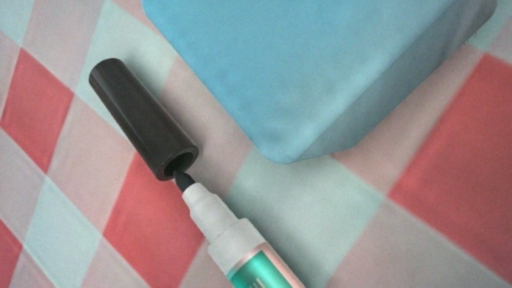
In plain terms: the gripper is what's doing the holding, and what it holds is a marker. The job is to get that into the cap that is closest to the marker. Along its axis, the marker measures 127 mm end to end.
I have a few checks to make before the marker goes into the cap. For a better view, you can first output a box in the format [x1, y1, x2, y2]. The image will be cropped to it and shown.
[130, 110, 250, 230]
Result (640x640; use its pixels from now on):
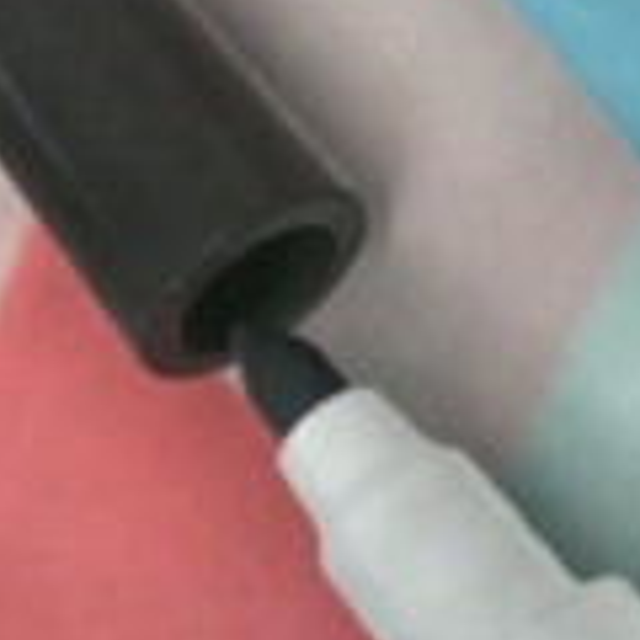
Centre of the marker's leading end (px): [242, 322]
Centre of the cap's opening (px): [260, 289]
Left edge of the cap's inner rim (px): [184, 347]
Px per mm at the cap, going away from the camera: 6.8
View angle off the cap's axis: 66 deg
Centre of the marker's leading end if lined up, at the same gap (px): [272, 305]
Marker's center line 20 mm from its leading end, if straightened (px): [446, 582]
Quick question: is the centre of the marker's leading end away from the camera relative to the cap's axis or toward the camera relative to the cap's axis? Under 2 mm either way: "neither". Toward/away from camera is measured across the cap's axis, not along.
neither
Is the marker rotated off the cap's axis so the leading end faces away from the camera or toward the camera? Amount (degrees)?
Away, 1 deg
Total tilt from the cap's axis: 1 deg
